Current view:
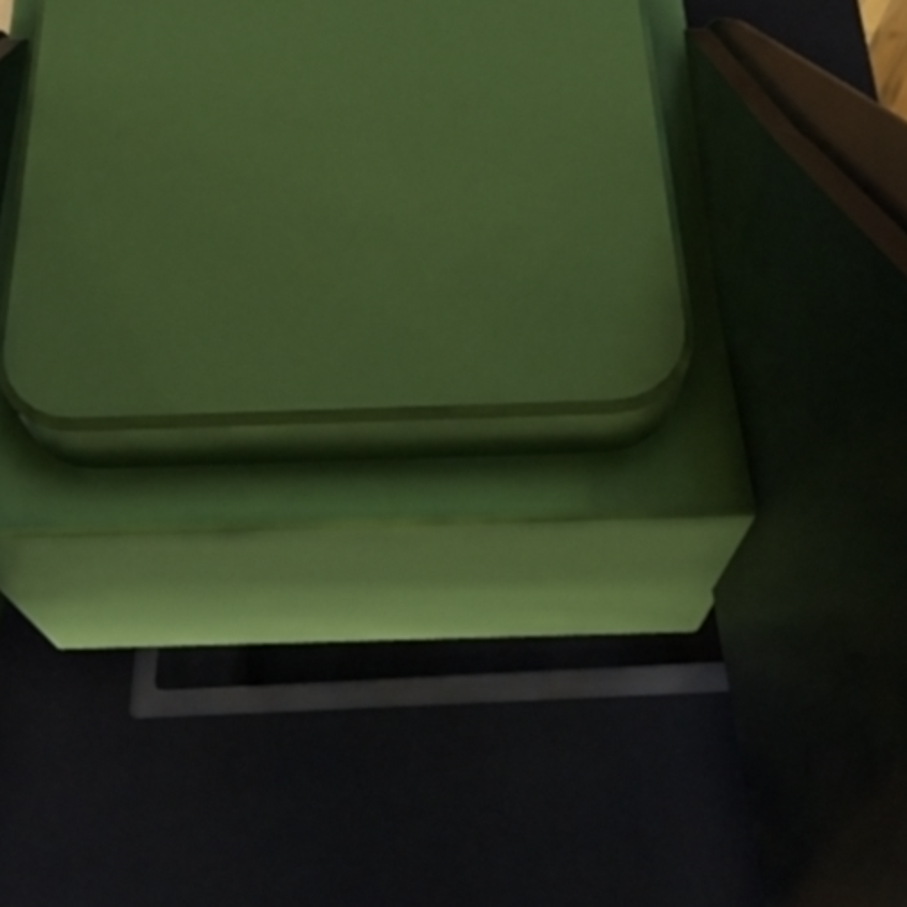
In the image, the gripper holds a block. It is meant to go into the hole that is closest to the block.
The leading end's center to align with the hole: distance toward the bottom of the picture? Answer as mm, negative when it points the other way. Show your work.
Leading end at (367, 341), hole at (429, 392)
Gap along the axis ≈ 15.7 mm
Pushed straight in, it lands at (444, 443)
Its miss has a component of 53.1 px toward the bottom of the picture
Scale that way ≈ 14.81 px/mm
Offset = 53.1 / 14.81 = 3.6 mm
So: -3.6
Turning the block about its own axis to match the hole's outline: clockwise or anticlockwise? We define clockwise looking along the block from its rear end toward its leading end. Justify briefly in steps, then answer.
Across its leading end, its midline runs from (78, 351) to (660, 330)
Matched to the hole, that would run from (80, 341) to (661, 340)
So it's rolled about 2° anticlockwise
So: Clockwise
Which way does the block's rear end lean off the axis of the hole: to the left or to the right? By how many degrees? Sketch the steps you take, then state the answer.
Leading end at (367, 341)
20 mm back along its center line: (345, 158)
If it were straight, that would be at (227, 156)
The difference has a component of 114.5 px to the right
At about 21.61 px/mm, that's 114.5 / 21.61 = 5.3 mm
Its rear end leans asin(5.3 / 20) = 15° that way, so its leading end points to the left
So: Right, 15°
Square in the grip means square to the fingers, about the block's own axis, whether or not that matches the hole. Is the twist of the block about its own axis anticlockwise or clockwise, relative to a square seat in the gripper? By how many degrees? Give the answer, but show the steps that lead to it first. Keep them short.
Across its leading end, its midline runs from (78, 351) to (660, 330)
Square in the fingers, that would run from (79, 342) to (661, 339)
So it's rolled about 2° anticlockwise
So: Anticlockwise, 2°
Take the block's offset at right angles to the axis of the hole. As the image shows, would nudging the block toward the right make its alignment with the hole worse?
Yes
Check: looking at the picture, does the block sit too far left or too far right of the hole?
Too far right
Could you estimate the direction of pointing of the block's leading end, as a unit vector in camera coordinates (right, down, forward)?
[0.05, 0.54, 0.84]
